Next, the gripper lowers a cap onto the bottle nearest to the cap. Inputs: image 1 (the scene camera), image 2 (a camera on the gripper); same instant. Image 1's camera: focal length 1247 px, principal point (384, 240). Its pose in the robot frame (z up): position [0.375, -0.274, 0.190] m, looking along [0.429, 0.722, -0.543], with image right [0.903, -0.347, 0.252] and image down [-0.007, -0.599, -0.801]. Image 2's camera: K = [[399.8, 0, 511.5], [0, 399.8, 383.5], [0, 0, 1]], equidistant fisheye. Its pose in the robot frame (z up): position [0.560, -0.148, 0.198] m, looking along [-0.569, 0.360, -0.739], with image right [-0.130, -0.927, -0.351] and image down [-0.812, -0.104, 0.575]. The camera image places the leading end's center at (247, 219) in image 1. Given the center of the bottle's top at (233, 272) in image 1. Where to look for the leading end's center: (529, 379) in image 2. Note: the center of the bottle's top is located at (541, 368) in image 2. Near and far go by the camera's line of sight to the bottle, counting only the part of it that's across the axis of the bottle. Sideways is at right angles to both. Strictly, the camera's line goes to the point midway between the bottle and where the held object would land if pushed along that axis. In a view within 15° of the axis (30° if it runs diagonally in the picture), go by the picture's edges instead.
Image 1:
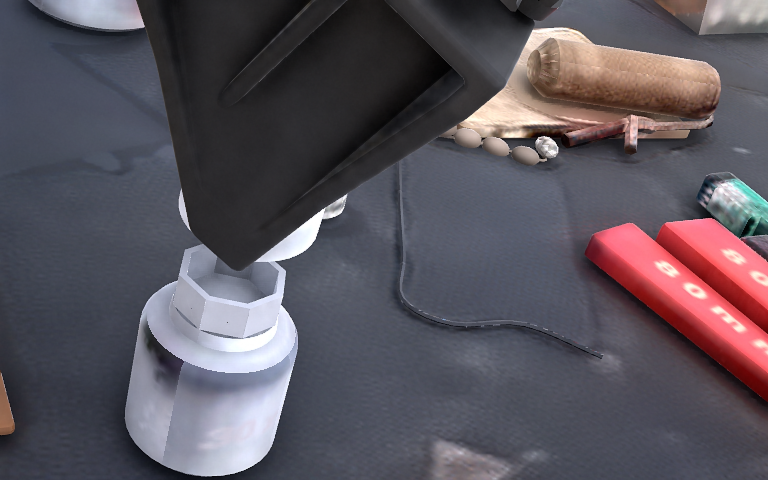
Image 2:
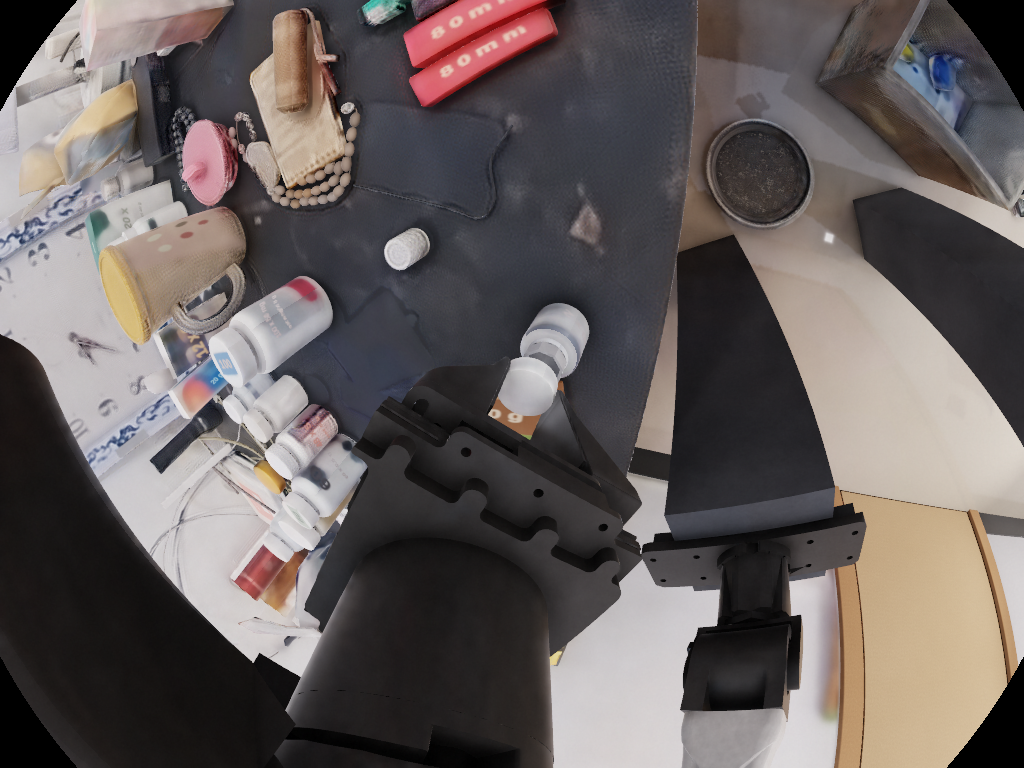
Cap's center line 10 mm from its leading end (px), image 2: (524, 392)
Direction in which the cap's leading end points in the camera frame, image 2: [0.25, -0.60, 0.76]
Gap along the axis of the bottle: 11.6 mm
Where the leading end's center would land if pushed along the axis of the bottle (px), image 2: (537, 366)
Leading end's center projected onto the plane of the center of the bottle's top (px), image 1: (236, 266)

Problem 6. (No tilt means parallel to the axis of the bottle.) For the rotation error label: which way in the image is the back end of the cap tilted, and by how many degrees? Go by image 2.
Right, 6°

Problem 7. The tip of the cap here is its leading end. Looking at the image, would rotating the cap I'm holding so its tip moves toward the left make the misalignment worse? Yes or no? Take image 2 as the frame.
Yes

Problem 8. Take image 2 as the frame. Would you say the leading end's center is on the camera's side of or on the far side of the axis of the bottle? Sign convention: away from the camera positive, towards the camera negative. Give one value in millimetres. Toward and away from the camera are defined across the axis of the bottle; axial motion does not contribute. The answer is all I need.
0.0
